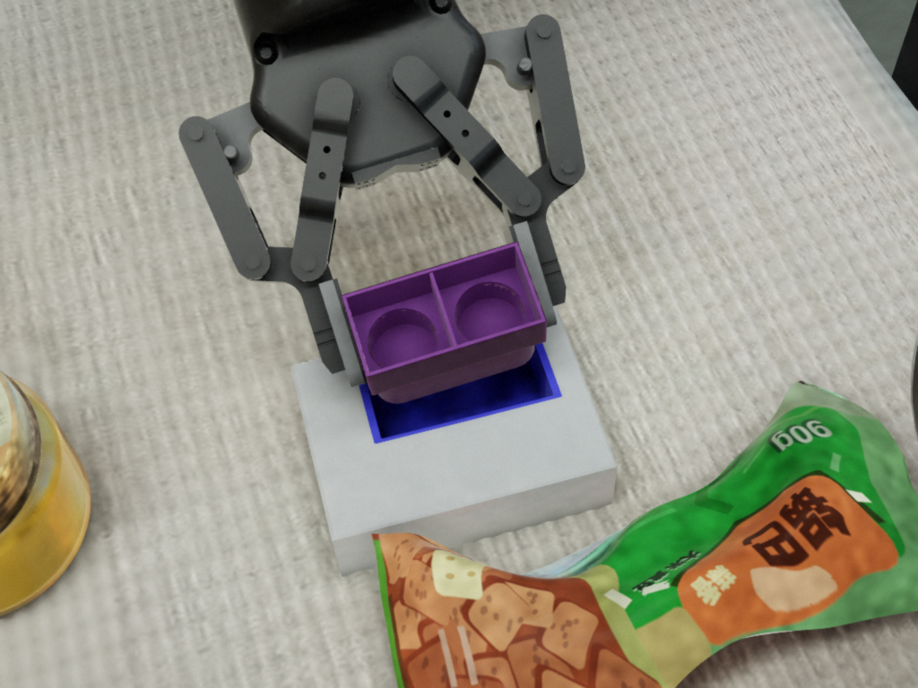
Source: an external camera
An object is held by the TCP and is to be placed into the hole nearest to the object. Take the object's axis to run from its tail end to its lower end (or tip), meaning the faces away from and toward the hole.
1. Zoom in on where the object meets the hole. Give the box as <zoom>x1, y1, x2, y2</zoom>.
<zoom>240, 190, 590, 540</zoom>
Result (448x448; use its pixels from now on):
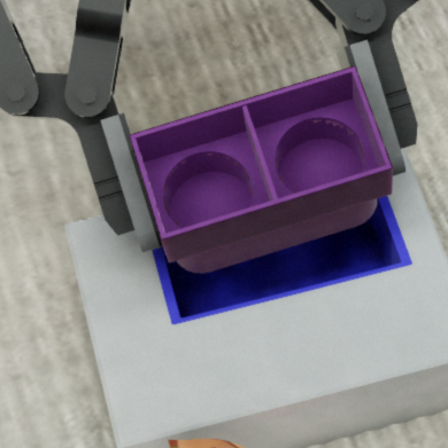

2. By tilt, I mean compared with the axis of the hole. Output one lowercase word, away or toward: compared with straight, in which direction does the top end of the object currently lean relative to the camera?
toward

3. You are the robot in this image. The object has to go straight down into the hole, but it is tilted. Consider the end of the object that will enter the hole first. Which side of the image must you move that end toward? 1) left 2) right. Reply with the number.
1

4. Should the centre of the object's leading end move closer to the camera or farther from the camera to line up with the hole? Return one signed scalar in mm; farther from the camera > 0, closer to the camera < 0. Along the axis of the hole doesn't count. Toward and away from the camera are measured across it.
-6.4

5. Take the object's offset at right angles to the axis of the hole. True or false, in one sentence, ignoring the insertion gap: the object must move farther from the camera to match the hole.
False, it must not move farther from the camera.

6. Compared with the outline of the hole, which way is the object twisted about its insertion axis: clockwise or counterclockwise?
It's twisted counterclockwise.

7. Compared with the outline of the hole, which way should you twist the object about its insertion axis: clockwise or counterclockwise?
Twist it clockwise.

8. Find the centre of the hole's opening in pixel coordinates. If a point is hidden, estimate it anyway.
(276, 242)

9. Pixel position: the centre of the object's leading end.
(268, 204)

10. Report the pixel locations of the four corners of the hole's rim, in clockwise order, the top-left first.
(154, 222), (368, 170), (401, 262), (180, 318)

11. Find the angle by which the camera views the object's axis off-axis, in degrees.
21.3°

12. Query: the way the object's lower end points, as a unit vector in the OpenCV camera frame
[0.05, 0.36, 0.93]

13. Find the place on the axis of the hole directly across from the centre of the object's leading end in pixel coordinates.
(275, 223)

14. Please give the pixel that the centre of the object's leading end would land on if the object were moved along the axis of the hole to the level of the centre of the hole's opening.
(270, 224)
